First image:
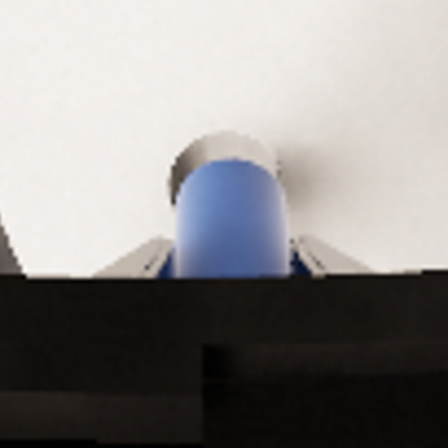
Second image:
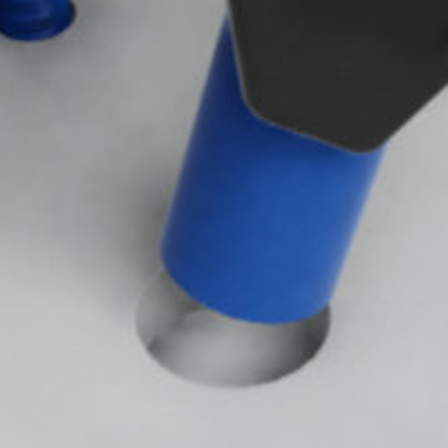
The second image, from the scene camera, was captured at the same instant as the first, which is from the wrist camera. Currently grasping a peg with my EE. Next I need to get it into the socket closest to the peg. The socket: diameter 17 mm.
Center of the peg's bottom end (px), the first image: (231, 204)
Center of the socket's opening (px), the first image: (225, 186)
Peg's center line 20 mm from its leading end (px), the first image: (232, 270)
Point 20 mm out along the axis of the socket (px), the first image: (228, 214)
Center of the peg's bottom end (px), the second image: (247, 263)
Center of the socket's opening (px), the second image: (231, 315)
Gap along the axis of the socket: 5 mm
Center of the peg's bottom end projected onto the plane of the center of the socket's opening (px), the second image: (248, 306)
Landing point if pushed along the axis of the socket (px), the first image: (230, 196)
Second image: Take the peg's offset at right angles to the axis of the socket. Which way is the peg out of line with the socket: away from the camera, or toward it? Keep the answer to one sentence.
It is out of line away from the camera.
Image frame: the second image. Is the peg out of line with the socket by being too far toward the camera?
No
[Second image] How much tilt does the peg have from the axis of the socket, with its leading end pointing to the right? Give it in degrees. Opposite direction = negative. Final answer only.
-15
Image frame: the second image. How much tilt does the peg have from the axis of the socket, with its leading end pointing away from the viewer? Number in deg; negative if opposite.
-2
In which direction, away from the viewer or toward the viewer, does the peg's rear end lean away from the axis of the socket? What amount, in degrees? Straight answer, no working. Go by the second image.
Away, 2°
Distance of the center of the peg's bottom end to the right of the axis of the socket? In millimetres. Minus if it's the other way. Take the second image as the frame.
2
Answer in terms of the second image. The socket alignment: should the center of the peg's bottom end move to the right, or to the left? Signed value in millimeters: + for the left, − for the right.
2
